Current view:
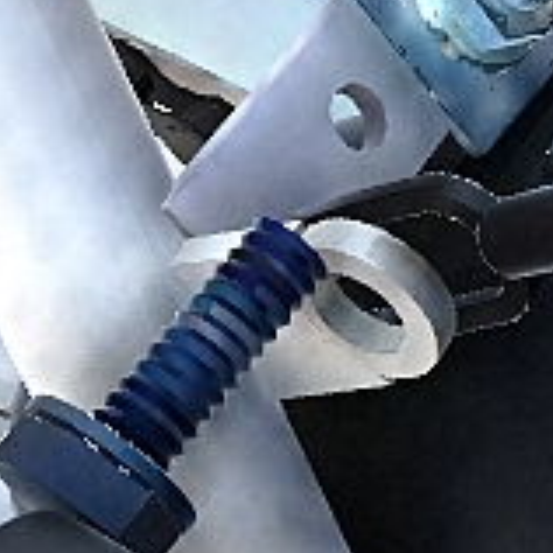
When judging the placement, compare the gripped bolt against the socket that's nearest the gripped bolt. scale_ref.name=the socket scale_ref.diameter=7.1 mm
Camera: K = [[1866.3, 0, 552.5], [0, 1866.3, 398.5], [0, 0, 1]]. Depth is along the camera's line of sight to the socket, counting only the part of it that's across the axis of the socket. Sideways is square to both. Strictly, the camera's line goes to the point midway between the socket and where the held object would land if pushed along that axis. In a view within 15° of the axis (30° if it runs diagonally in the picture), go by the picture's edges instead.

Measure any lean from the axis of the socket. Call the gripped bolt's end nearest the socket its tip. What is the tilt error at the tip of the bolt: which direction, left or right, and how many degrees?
Right, 2°
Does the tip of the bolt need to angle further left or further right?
Further left
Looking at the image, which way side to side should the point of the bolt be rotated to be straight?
Left
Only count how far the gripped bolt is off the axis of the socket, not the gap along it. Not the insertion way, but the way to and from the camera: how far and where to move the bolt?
5.5 mm farther from the camera
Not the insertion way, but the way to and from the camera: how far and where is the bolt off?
5.5 mm too close to the camera
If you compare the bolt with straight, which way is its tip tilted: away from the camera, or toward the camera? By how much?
Toward the camera, 14 degrees
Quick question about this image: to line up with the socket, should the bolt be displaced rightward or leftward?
It should be displaced rightward.
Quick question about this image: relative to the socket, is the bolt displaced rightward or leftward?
It's displaced leftward.
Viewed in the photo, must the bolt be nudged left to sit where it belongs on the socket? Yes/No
No
